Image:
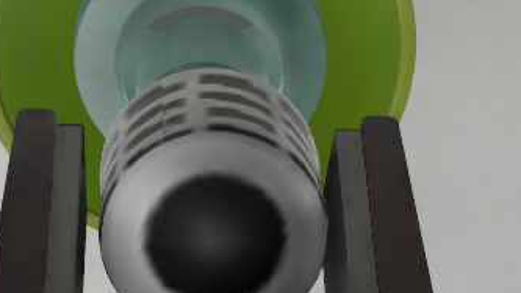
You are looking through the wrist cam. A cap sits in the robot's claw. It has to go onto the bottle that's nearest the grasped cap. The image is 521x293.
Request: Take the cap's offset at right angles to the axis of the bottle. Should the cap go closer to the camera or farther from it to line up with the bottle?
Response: Farther
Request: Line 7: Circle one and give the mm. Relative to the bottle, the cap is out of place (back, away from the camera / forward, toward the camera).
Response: Forward, toward the camera, 2.0 mm
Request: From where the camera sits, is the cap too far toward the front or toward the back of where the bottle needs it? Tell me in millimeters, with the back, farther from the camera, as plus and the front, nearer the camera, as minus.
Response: -2.0 mm
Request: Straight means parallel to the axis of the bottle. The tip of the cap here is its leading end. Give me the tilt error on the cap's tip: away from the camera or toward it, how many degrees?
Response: Away from the camera, 4°
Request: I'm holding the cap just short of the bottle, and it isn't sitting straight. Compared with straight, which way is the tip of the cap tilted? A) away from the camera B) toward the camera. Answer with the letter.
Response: A
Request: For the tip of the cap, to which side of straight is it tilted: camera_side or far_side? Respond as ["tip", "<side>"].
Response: ["tip", "far_side"]
